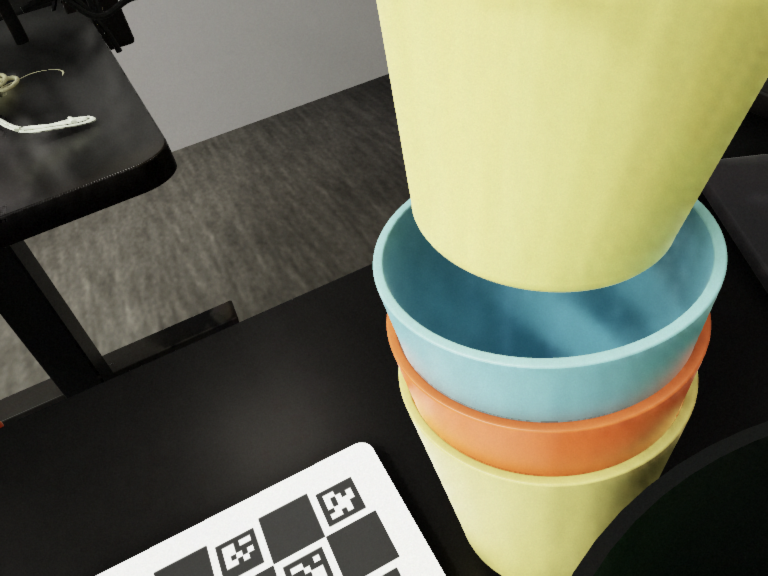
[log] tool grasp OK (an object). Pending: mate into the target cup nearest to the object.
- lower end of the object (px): (538, 207)
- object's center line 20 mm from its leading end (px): (552, 129)
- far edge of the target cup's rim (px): (536, 158)
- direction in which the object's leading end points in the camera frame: [0.04, 0.71, 0.70]
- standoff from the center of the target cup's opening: 6.8 mm
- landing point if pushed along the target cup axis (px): (539, 231)
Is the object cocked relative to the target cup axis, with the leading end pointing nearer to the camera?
no
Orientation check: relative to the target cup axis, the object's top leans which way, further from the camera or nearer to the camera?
nearer
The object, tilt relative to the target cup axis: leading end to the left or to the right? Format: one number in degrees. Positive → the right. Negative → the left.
-8
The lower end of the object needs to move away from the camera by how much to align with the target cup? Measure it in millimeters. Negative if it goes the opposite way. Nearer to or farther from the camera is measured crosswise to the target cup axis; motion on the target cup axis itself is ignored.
-3.1
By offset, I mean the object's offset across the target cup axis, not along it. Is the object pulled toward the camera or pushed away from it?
pushed
